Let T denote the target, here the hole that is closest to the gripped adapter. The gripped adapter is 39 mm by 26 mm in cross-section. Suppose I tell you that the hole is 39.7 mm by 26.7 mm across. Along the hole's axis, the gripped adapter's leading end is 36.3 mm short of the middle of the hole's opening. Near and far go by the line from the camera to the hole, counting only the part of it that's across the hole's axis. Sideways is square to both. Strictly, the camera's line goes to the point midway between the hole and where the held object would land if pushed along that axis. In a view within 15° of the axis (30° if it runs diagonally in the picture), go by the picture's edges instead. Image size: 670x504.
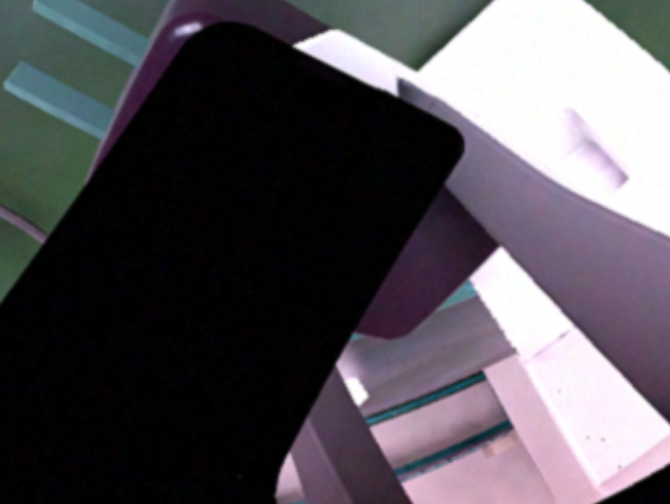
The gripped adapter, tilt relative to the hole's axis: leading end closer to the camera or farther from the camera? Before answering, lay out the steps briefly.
If it were straight, the gripped adapter would be seen about 30° from end-on
It's seen about 50° from end-on
Its back end leans 50 - 30 = 20° farther from the camera, so its leading end points closer to the camera
=> Closer
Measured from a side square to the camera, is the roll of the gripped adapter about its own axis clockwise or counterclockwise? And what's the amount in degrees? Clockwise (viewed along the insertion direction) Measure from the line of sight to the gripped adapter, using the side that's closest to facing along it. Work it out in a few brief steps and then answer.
Across its leading end, its midline runs from x=390, y=293 to x=511, y=162
Square to the camera, that would run from x=411, y=321 to x=482, y=143
So it's rolled about 31° clockwise
=> Clockwise, 31°
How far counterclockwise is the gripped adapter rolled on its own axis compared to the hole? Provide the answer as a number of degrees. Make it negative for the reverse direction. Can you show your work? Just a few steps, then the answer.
Across its leading end, its midline runs from x=390, y=293 to x=511, y=162
Matched to the hole, that would run from x=390, y=291 to x=512, y=163
So it's rolled about 1° counterclockwise
=> +1
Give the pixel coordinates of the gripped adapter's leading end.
x=447, y=233
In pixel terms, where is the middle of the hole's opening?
x=540, y=190
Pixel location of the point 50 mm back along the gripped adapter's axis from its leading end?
x=188, y=121
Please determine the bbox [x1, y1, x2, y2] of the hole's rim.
[454, 102, 635, 282]
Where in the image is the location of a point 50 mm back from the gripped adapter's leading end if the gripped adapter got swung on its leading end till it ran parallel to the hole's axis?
x=237, y=142
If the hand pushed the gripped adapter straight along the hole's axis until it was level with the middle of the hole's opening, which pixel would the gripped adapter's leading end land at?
x=516, y=259
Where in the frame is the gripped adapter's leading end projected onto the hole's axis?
x=480, y=143
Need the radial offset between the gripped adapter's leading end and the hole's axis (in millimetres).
17.8 mm
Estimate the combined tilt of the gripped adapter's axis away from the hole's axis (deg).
20°
